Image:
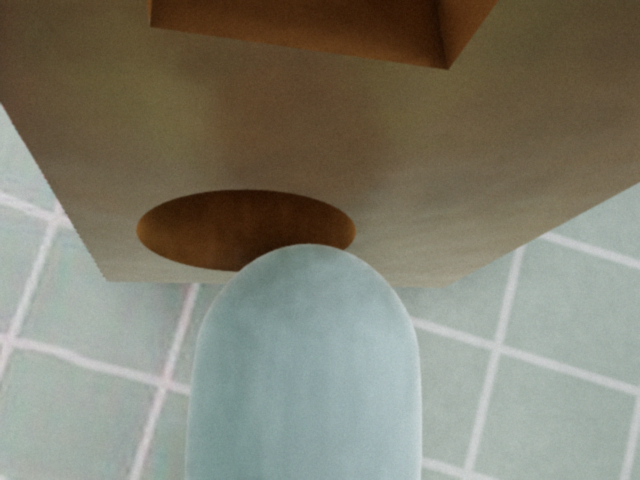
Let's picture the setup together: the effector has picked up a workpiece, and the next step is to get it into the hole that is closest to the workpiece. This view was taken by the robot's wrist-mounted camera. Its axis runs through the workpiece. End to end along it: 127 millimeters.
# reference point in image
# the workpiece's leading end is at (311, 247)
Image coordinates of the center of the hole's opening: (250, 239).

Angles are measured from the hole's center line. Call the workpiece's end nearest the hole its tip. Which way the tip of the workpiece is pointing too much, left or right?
It points too much to the right.
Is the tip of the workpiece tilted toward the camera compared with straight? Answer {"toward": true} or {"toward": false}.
{"toward": true}
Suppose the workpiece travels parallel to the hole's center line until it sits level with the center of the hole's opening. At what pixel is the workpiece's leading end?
(311, 238)
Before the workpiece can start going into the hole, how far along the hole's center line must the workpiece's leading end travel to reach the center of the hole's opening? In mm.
1.4 mm
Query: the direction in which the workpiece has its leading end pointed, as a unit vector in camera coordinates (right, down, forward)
[0.03, -0.96, 0.28]
